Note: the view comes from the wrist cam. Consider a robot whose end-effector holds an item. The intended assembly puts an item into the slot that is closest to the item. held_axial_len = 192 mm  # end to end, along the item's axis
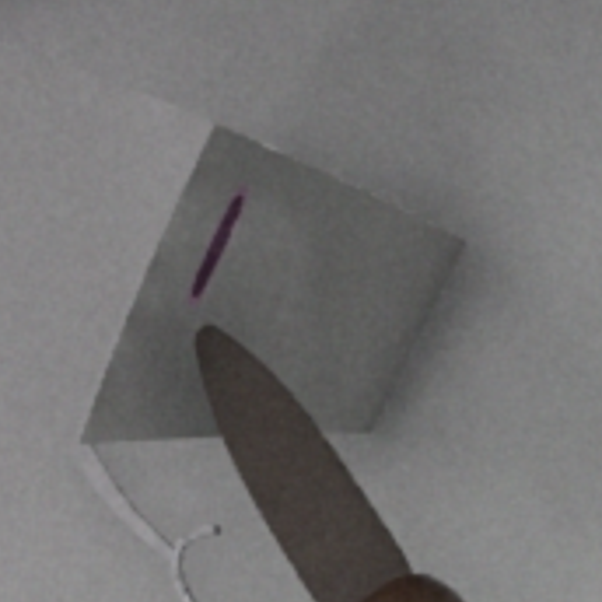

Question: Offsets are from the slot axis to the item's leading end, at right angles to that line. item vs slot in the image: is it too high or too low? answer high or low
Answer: low
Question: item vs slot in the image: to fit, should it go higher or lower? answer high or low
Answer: high
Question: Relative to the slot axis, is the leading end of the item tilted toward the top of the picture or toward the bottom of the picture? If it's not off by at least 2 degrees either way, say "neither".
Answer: up
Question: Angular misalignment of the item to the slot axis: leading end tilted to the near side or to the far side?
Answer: far side
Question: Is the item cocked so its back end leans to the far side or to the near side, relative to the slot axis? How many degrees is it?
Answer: near side, 8.1 degrees
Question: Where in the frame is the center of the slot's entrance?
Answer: x=217, y=246
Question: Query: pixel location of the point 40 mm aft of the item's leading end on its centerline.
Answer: x=365, y=588
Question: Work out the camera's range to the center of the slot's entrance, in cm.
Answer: 14.3 cm
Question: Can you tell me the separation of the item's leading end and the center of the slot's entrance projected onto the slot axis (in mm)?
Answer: 4 mm
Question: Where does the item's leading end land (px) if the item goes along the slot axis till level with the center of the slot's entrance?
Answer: x=174, y=316
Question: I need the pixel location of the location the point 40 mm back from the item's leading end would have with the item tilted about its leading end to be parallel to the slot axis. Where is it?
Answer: x=476, y=476
